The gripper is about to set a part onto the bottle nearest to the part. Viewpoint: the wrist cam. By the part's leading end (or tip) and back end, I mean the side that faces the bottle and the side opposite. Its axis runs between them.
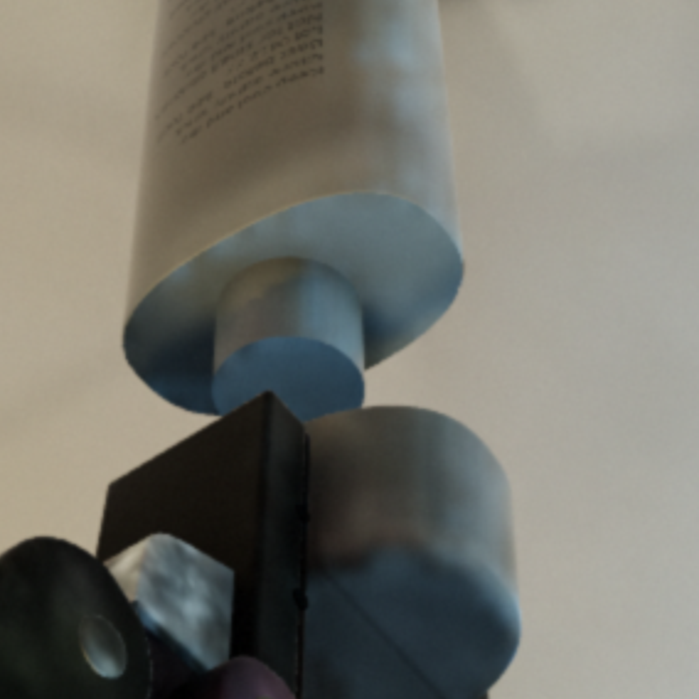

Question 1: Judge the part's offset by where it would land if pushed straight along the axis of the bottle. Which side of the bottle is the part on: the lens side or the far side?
the lens side
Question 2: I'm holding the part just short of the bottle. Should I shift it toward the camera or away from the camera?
I should shift it away from the camera.
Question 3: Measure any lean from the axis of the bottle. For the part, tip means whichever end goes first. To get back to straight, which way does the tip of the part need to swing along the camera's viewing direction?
Toward the camera
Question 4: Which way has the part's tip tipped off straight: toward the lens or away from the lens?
Away from the lens, by 8°.
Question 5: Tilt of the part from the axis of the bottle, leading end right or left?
right
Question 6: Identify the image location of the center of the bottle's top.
(288, 392)
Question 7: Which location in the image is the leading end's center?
(308, 539)
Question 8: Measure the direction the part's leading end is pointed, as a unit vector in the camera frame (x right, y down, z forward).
[0.04, -0.64, 0.77]
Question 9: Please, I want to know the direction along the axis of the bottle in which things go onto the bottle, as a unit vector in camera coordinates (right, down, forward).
[-0.01, -0.74, 0.67]
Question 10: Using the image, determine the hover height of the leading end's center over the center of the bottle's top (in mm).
24.0
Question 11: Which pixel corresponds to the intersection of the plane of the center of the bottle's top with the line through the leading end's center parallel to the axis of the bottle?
(306, 381)
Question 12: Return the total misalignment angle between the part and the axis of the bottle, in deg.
9
